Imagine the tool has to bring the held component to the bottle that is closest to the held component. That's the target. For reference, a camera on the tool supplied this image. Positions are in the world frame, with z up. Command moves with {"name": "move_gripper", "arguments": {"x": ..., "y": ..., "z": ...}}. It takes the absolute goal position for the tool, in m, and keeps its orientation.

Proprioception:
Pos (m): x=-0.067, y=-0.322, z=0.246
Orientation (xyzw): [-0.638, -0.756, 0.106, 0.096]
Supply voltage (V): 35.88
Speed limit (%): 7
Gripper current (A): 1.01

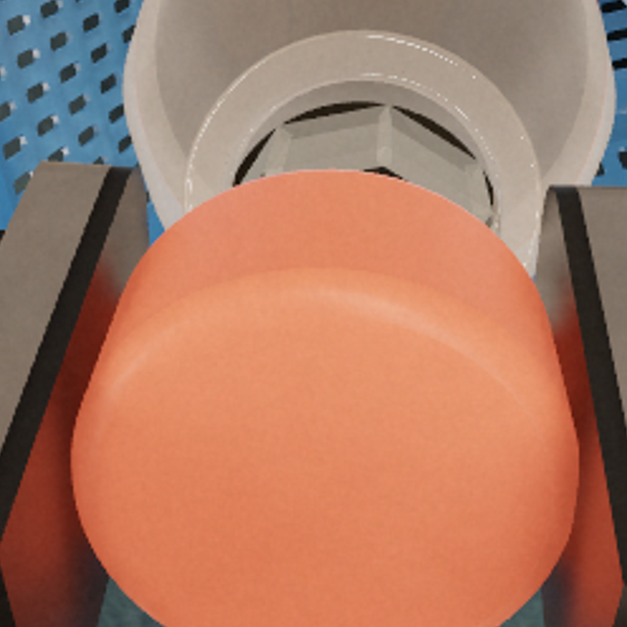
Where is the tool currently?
x=-0.067, y=-0.322, z=0.246

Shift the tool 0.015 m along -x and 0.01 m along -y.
{"name": "move_gripper", "arguments": {"x": -0.082, "y": -0.332, "z": 0.246}}
